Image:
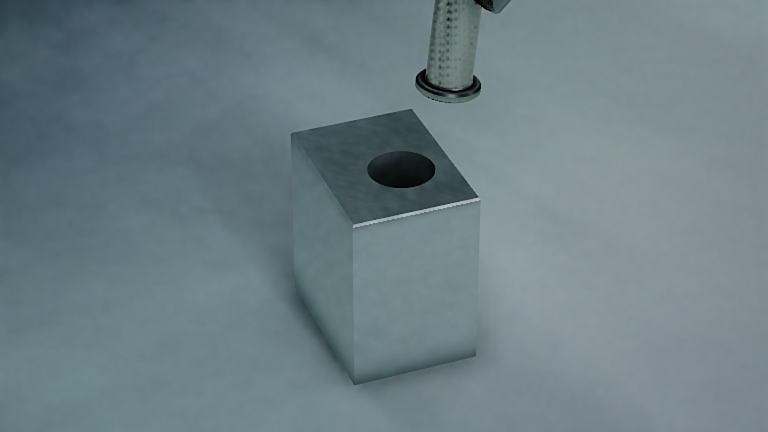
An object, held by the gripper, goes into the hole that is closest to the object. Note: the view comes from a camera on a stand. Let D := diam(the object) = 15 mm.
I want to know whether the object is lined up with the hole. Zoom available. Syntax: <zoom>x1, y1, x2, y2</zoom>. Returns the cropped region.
<zoom>260, 0, 560, 300</zoom>
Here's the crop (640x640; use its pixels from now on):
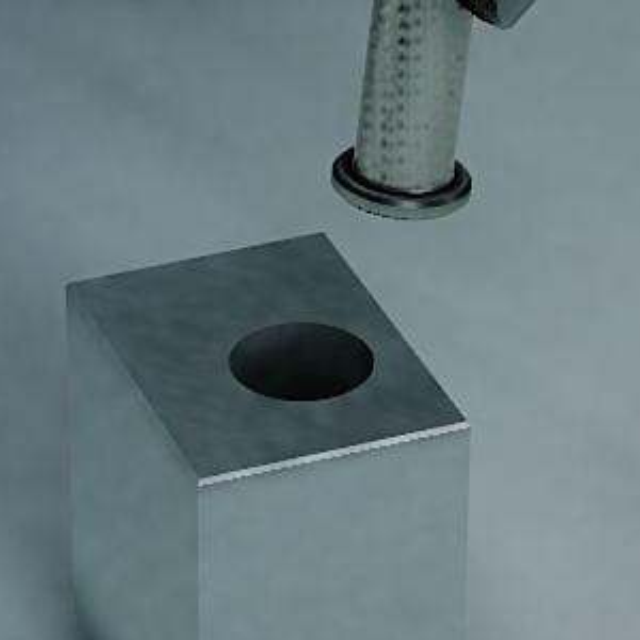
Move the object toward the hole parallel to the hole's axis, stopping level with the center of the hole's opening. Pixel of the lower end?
(397, 352)
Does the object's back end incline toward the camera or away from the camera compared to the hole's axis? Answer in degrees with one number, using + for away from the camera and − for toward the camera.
4
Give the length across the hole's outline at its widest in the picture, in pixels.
145 px
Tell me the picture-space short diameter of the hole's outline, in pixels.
78 px
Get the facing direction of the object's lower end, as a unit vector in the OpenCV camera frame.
[-0.10, 0.86, 0.50]
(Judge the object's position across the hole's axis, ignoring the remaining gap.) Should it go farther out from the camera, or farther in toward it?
Farther in toward the camera, 2 mm.
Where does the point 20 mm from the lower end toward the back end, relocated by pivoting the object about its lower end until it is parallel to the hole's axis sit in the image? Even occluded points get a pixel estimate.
(403, 23)
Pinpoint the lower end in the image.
(400, 188)
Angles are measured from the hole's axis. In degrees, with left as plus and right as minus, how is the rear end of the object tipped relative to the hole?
-6°
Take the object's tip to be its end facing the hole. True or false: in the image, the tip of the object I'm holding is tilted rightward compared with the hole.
False
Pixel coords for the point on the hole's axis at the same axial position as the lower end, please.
(302, 197)
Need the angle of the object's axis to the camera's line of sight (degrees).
63°
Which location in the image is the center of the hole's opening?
(301, 361)
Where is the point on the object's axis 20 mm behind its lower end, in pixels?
(422, 18)
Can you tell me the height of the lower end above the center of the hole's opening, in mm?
21 mm
